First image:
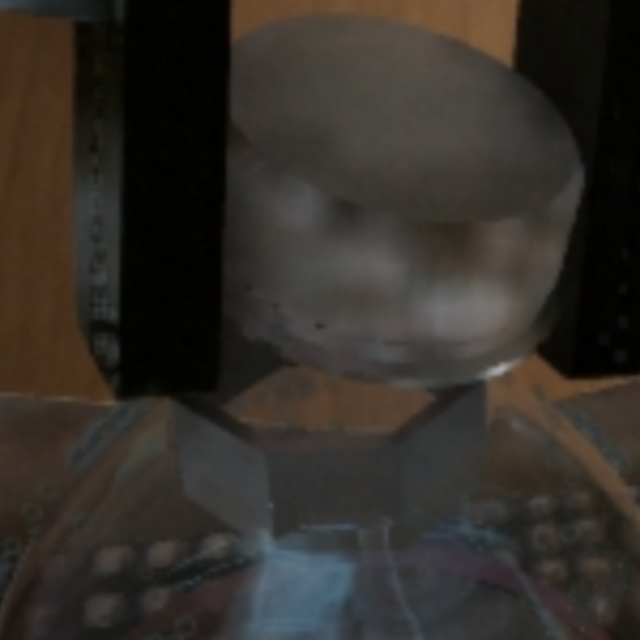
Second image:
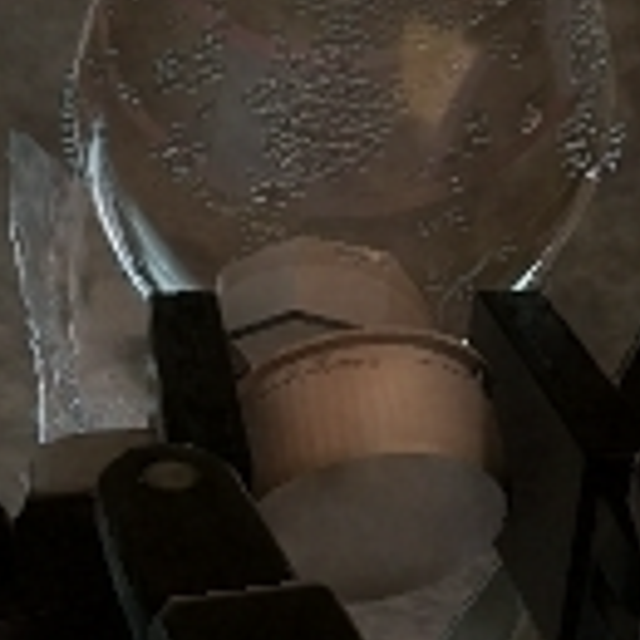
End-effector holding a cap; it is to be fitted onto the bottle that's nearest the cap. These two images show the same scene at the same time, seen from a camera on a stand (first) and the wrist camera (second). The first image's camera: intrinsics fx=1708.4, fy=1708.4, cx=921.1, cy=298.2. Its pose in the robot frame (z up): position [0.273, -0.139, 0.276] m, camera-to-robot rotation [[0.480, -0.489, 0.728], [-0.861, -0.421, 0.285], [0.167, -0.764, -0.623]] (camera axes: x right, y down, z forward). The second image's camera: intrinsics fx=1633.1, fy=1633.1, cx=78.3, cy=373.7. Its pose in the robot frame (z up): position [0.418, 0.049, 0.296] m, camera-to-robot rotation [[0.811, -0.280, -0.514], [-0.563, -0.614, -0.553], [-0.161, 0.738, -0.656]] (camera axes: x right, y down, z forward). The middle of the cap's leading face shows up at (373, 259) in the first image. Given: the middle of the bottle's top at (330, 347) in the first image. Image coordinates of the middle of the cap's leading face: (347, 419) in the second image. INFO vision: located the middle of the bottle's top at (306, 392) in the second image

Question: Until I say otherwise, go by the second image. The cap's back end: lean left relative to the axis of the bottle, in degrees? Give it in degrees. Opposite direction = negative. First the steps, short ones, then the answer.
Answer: Leading end at (347, 419)
10 mm back along its center line: (367, 500)
If it were straight, that would be at (342, 497)
The difference has a component of 25.2 px right
At about 10.38 px/mm, that's 25.2 / 10.38 = 2.4 mm
Its back end leans asin(2.4 / 10) = 14° that way, so its leading end points left
=> -14

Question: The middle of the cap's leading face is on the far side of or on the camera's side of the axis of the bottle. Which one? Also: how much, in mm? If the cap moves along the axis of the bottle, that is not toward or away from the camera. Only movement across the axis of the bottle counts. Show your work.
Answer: The second image: leading end at (347, 419), bottle at (306, 392)
The first image: leading end at (373, 259), bottle at (330, 347)
Let g be the gap along the axis, d the offset away from the second image's camera, and s the offset to the right in the second image
s ≈ 4.4 mm
In the second image it looks 2.4 mm out along the axis: 0.75 g + 0.66 d - 0.01 s = 2.4
In the first image it looks 6.8 mm out along the axis: 0.75 g - 0.65 d + 0.14 s = 6.8
Solving: g = 5.8 mm, d = -2.9 mm
=> camera's side, 2.9 mm

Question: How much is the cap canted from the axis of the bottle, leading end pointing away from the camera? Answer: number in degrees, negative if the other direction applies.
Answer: -4

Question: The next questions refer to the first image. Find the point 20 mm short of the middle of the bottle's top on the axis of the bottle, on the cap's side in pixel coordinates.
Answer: (316, 141)

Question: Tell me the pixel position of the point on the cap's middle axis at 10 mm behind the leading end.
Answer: (403, 159)

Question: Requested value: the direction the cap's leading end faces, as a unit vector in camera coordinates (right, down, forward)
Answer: [-0.40, 0.75, 0.53]

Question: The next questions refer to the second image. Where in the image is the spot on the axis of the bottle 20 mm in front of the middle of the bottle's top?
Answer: (292, 545)

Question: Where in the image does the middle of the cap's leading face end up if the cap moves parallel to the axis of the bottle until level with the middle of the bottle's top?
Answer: (350, 377)

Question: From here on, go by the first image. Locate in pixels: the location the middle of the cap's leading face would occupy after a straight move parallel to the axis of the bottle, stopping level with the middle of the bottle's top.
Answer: (375, 313)
